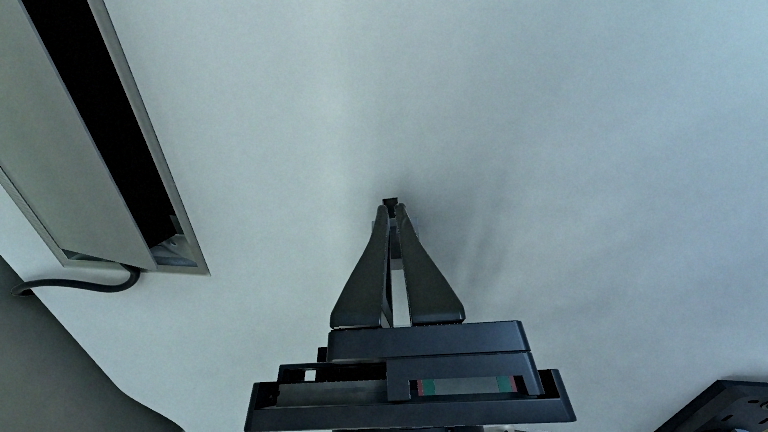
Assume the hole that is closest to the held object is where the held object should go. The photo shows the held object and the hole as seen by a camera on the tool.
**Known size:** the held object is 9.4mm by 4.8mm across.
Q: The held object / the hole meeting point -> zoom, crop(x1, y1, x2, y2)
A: crop(340, 160, 440, 260)
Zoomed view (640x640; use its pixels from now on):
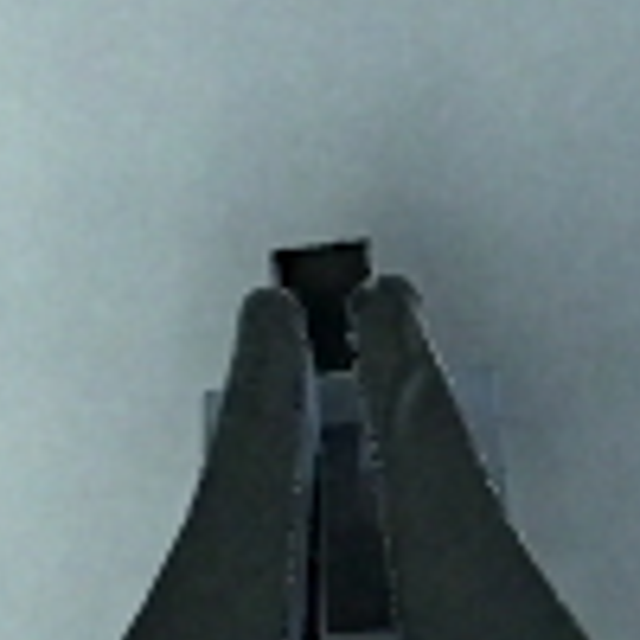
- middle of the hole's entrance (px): [305, 455]
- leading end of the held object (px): [345, 389]
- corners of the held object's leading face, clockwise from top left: [298, 375], [388, 364], [393, 403], [301, 414]
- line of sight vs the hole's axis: 31.1°
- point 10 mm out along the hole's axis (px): [292, 404]
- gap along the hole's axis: 5.7 mm
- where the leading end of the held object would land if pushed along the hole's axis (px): [350, 418]
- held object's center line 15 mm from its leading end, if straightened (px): [328, 304]
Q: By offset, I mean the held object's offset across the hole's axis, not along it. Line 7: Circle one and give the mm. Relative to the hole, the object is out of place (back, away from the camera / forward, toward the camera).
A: Back, away from the camera, 3.2 mm
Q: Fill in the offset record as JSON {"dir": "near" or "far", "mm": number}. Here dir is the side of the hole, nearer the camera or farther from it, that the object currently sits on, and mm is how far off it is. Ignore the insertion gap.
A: {"dir": "far", "mm": 3.2}
